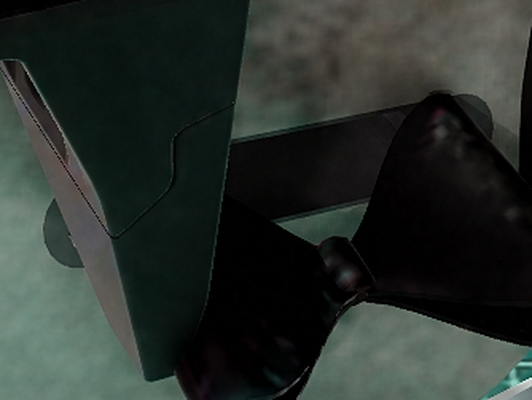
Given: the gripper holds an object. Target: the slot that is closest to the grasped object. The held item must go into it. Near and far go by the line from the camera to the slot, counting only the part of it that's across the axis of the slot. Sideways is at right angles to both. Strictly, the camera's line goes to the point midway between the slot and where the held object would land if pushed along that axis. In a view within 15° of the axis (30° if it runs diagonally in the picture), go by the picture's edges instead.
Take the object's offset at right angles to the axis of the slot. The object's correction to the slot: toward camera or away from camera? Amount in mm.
Away from camera, 3 mm.
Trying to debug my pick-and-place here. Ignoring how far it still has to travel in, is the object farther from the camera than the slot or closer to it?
Closer
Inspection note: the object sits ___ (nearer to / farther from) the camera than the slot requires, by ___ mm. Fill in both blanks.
Nearer to, 3 mm
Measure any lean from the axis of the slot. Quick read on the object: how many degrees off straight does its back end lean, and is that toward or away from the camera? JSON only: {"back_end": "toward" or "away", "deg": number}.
{"back_end": "away", "deg": 10}
